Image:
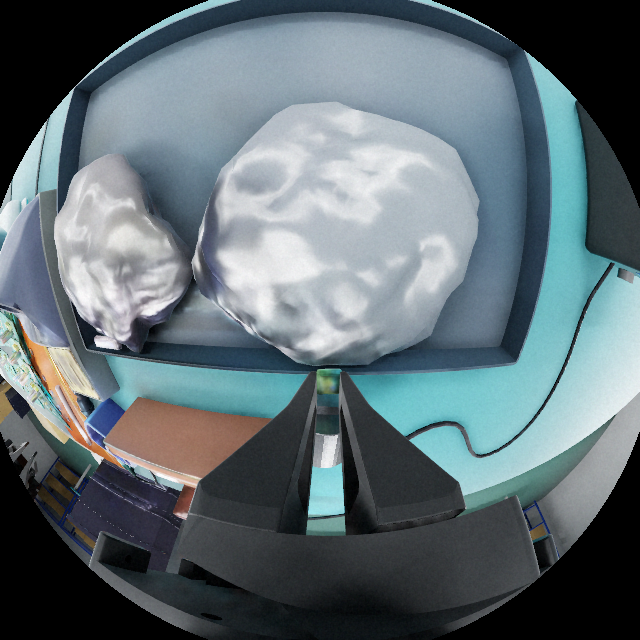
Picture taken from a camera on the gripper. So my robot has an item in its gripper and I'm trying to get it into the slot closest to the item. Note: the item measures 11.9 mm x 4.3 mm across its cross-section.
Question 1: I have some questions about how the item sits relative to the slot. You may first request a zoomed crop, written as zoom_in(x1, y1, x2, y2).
zoom_in(270, 350, 370, 450)
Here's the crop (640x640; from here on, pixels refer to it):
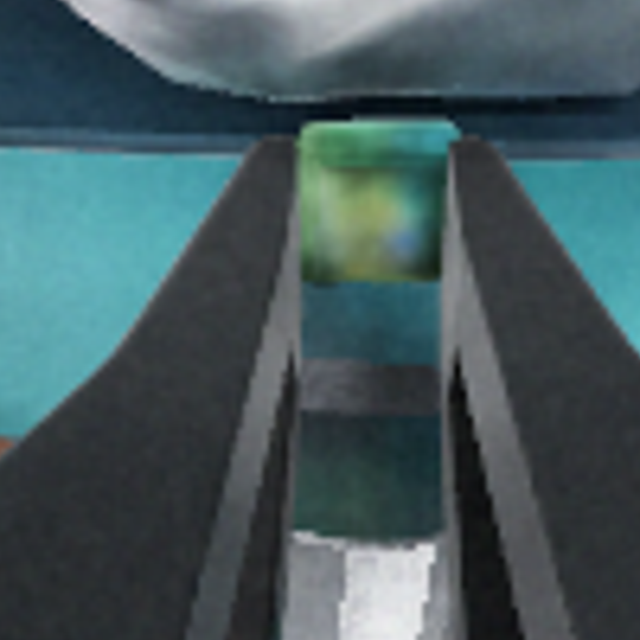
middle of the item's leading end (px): (370, 273)
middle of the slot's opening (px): (364, 387)
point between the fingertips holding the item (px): (372, 198)
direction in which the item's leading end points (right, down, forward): [-0.04, 0.91, 0.41]
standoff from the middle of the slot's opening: 13.4 mm
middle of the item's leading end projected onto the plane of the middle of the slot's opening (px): (357, 394)
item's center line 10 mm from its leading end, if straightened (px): (381, 170)

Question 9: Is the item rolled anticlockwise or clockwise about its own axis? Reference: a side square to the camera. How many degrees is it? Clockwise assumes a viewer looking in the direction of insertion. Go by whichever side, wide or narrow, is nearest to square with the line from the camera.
anticlockwise, 8 degrees

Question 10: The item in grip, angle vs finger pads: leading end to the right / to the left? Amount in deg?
left, 2 degrees

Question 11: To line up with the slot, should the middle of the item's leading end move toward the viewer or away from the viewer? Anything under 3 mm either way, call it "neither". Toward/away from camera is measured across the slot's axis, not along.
neither
